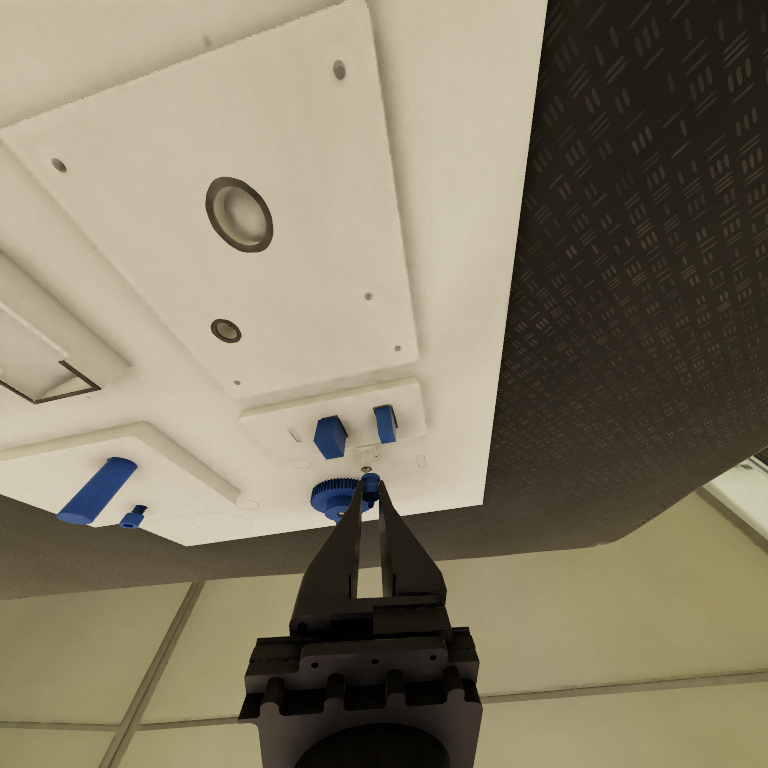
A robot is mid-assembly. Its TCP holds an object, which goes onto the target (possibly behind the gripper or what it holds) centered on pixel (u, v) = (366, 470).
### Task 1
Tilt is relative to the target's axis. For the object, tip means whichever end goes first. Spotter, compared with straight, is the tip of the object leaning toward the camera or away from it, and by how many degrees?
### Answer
Away from the camera, 7°

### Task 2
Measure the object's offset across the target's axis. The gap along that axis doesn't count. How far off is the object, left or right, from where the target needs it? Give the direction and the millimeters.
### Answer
3.2 mm right

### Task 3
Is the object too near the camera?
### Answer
No

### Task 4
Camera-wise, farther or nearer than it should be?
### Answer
Farther
